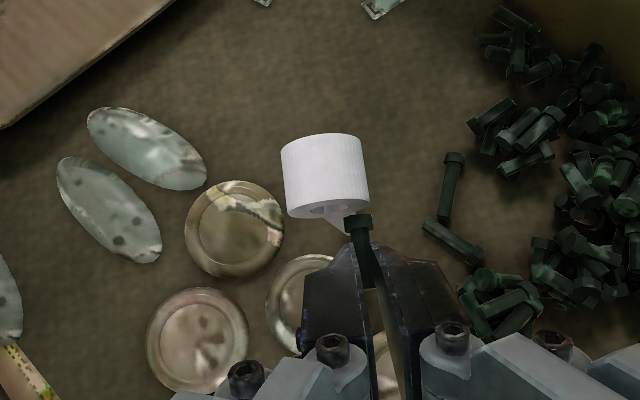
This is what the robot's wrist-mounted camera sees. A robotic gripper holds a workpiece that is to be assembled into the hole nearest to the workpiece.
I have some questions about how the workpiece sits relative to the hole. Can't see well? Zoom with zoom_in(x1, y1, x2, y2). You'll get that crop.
zoom_in(280, 150, 450, 320)
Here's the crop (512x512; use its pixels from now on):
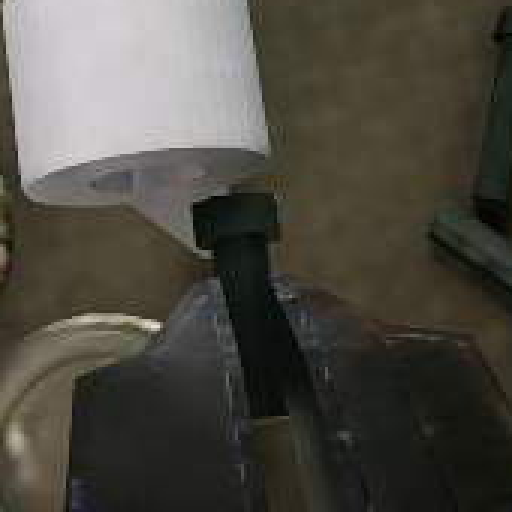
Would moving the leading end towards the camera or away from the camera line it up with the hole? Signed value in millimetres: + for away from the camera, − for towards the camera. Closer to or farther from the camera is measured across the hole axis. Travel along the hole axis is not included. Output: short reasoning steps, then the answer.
Leading end at [234, 202], hole at [147, 178]
Gap along the axis ≈ 3.3 mm
Pushed straight in, it lands at [229, 170]
Its miss has a component of 3.7 px away from the camera
Scale that way ≈ 2.05 px/mm
Offset = 3.7 / 2.05 = 1.8 mm
So: -1.8
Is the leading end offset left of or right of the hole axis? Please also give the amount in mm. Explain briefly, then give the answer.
Leading end at [234, 202], hole at [147, 178]
Gap along the axis ≈ 3.3 mm
Pushed straight in, it lands at [229, 170]
Its miss has a component of 83.0 px right
Scale that way ≈ 9.97 px/mm
Offset = 83.0 / 9.97 = 8.3 mm
So: 8.3 mm right
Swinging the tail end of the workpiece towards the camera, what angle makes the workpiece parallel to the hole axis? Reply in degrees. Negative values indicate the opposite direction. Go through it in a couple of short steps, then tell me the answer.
If it were straight, the workpiece would be seen about 80° from end-on
It's seen about 78° from end-on
Its tail end leans 80 - 78 = 2° towards the camera, so its leading end points away from the camera
So: -2
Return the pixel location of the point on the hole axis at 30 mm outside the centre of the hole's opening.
[188, 485]
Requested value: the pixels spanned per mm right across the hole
10.0
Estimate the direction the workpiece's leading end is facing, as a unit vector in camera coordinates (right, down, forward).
[-0.10, -0.96, 0.26]
